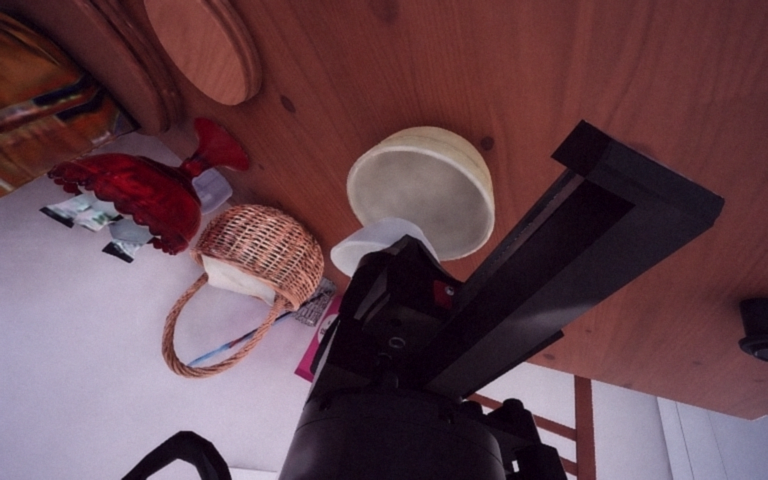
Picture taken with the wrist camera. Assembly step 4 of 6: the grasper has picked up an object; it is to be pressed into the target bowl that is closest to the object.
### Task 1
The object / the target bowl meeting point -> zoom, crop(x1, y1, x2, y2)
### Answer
crop(280, 80, 520, 320)
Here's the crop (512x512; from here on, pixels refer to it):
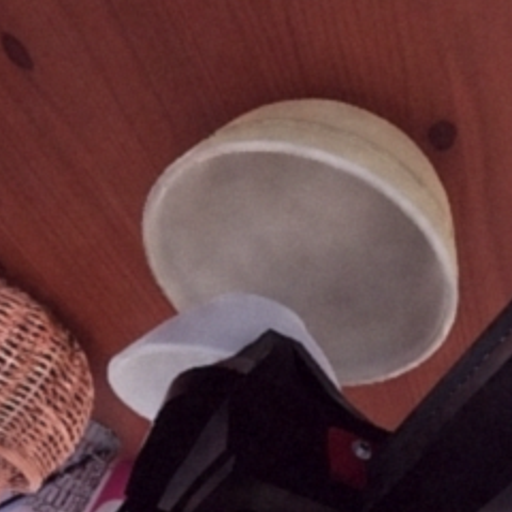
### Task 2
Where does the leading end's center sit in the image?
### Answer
(254, 325)
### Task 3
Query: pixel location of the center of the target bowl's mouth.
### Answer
(283, 288)
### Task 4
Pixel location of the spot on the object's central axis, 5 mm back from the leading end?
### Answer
(251, 336)
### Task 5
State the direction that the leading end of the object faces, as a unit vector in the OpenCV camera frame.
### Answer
[0.28, -0.84, 0.47]
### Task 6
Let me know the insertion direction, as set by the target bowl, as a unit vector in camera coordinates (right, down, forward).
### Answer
[0.39, -0.75, 0.54]
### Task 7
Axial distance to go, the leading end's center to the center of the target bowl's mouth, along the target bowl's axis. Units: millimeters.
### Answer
9.1 mm
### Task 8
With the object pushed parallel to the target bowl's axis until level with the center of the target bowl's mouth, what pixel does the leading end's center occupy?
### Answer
(263, 308)
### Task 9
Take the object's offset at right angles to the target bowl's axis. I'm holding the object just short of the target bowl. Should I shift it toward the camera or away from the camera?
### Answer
I should shift it toward the camera.
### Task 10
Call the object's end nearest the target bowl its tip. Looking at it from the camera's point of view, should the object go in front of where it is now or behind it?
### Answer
front
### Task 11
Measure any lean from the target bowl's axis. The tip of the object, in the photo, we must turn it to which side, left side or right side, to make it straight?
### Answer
right
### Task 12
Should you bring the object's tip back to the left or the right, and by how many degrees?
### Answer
The right, 8°
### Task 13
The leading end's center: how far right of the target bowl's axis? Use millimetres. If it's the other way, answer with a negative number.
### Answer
-3.9
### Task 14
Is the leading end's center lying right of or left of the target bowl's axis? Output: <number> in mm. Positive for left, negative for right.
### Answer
+3.9
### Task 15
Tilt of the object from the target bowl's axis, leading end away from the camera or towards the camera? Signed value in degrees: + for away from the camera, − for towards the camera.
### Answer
-4
